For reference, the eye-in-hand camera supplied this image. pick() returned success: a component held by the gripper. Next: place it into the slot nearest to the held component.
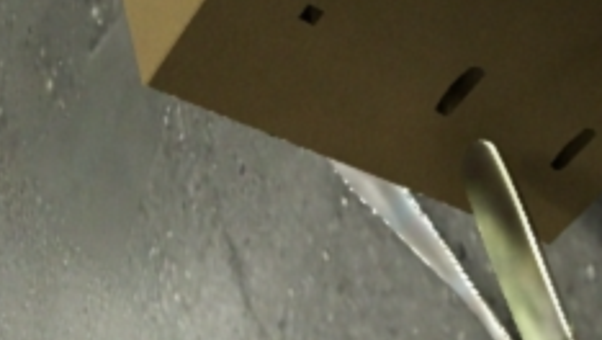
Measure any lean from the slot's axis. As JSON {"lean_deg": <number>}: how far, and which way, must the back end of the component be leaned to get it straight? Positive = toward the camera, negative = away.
{"lean_deg": -7}

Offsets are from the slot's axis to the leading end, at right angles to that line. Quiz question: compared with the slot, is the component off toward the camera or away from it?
Away from it

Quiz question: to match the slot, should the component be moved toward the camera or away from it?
Toward it

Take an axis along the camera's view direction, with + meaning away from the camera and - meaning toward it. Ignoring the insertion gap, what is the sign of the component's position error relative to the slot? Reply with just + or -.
+
